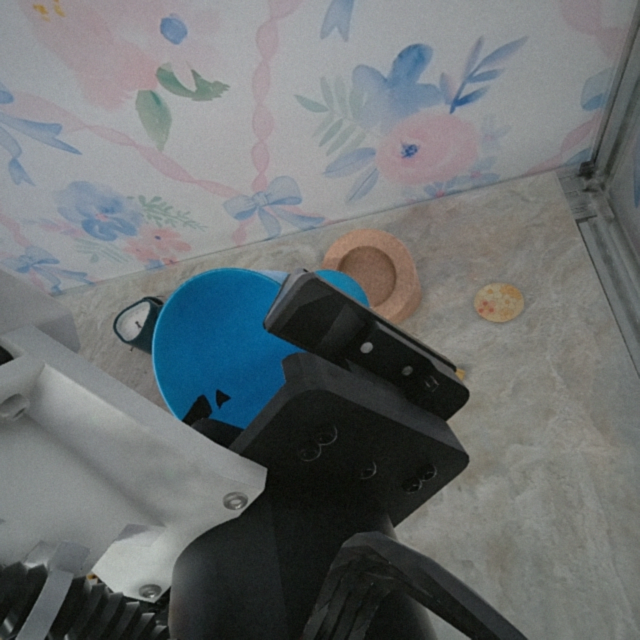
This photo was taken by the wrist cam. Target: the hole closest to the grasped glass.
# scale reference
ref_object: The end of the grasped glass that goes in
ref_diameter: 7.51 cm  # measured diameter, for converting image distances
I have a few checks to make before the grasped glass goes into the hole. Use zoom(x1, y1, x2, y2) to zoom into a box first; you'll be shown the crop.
zoom(90, 150, 460, 520)
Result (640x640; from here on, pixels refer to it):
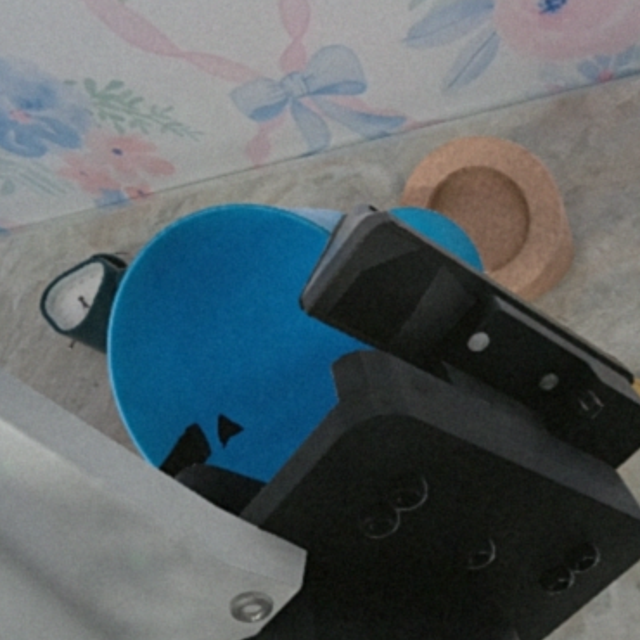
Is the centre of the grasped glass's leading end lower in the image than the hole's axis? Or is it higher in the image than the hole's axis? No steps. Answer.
lower
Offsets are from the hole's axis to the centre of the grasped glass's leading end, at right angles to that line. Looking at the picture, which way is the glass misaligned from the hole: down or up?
Down
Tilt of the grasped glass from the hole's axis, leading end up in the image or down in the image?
down
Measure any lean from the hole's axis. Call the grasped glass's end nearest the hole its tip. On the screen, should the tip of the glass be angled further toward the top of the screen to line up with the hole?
Yes
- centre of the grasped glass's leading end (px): [410, 283]
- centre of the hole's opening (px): [475, 220]
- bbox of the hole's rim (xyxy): [424, 165, 529, 273]
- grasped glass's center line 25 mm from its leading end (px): [396, 289]
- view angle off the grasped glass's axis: 16°
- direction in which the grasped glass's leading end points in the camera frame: [0.27, -0.14, 0.95]
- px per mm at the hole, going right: 1.3
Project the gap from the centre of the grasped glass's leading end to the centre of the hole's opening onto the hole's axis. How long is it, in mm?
Can't tell exactly from nearly end-on: roughly 136 to 184 mm. A side view would help.
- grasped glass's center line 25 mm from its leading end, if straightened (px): [392, 292]
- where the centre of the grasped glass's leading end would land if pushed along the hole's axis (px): [482, 244]
